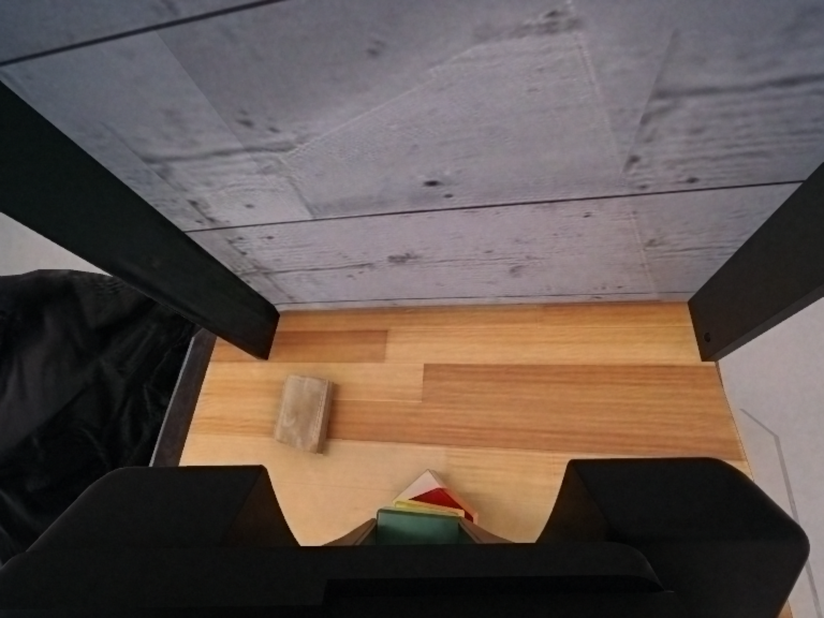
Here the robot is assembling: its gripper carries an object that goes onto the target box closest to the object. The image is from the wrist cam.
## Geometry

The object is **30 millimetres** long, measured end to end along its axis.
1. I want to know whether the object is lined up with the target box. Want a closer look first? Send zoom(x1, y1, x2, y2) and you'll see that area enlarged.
zoom(330, 458, 490, 618)
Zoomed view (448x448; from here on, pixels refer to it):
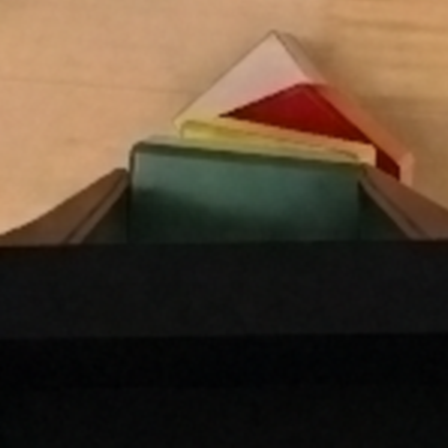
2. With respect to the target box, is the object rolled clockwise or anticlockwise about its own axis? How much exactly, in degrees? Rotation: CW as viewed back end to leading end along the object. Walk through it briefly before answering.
Across its leading end, its midline runs from (136, 246) to (342, 268)
Matched to the target box, that would run from (137, 237) to (341, 278)
So it's rolled about 5° anticlockwise
Answer: Anticlockwise, 5 deg
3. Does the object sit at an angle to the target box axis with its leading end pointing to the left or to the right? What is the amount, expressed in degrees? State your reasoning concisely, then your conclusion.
Leading end at (238, 257)
10 mm back along its center line: (239, 267)
If it were straight, that would be at (223, 267)
The difference has a component of 15.1 px to the right
At about 7.41 px/mm, that's 15.1 / 7.41 = 2.0 mm
Its back end leans asin(2.0 / 10) = 12° that way, so its leading end points to the left
Answer: Left, 12 deg
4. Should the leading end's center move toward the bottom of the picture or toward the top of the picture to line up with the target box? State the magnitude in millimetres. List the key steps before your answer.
Leading end at (238, 257), target box at (255, 246)
Gap along the axis ≈ 11.3 mm
Pushed straight on, it lands at (254, 247)
Its miss has a component of 1.4 px toward the bottom of the picture
Scale that way ≈ 7.78 px/mm
Offset = 1.4 / 7.78 = 0.2 mm
Answer: Up, 0.2 mm
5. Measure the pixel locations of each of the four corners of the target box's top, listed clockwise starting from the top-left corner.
(181, 120), (362, 156), (337, 386), (145, 337)
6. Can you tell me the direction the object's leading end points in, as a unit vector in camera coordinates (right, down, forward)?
[0.00, 0.42, 0.91]
